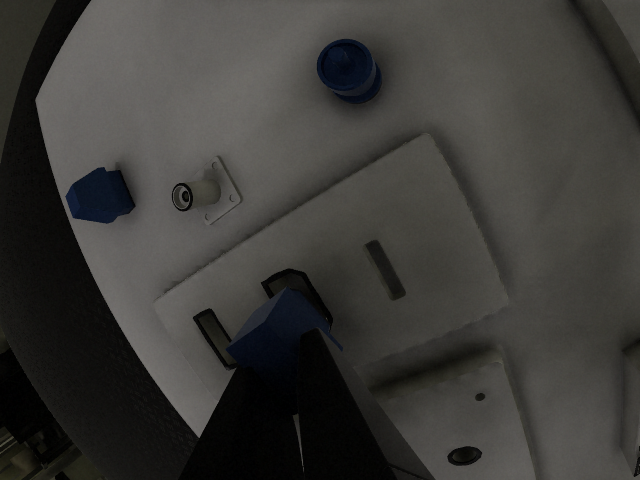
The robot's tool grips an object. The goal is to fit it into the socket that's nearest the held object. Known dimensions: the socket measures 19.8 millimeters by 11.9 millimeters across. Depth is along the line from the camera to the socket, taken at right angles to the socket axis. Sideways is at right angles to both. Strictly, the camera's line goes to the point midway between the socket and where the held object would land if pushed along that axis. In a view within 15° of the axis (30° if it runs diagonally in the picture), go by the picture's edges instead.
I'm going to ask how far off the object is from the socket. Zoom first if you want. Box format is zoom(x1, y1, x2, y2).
zoom(200, 220, 370, 390)
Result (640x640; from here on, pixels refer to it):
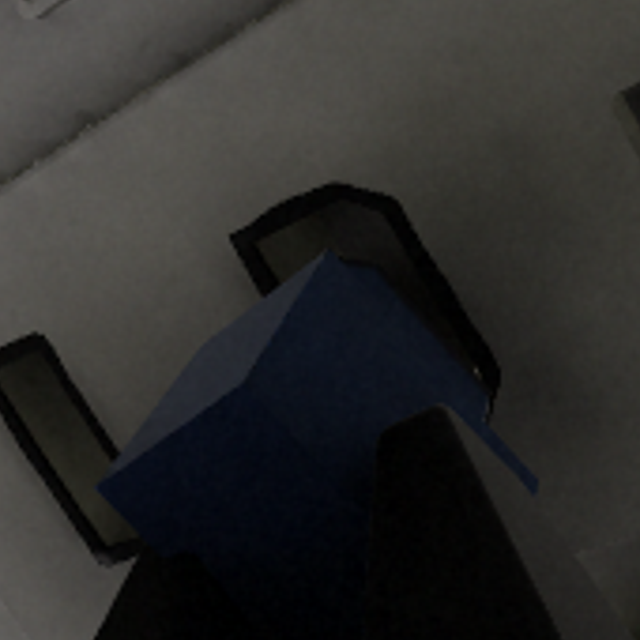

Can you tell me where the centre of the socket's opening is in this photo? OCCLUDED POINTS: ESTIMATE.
(372, 324)

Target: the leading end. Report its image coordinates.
(394, 355)

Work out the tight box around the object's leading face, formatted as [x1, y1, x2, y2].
[281, 257, 490, 455]

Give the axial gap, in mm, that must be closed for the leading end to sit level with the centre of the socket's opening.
5.0 mm

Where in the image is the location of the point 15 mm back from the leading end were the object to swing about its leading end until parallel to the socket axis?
(311, 462)

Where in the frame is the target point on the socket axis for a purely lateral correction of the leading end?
(347, 353)

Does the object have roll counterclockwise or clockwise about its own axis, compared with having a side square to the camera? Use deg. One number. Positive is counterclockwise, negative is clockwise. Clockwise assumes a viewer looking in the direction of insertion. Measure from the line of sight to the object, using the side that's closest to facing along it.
-29

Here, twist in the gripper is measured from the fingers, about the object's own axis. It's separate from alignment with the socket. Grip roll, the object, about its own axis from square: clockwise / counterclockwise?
counterclockwise

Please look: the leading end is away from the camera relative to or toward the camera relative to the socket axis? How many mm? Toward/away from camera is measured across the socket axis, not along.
2.4 mm toward

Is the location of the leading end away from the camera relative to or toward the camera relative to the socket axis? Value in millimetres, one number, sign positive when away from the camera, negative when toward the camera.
-2.4

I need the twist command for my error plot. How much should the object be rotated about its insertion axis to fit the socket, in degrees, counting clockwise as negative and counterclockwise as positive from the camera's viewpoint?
-9°

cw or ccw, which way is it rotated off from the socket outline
ccw

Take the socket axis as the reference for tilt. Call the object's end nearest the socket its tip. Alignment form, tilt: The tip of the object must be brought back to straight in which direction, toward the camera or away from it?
The tip must be brought back 6° toward the camera.

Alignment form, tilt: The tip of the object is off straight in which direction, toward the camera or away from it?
The tip is off straight by 6° away from the camera.

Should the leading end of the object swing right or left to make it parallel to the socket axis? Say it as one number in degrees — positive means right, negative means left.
7
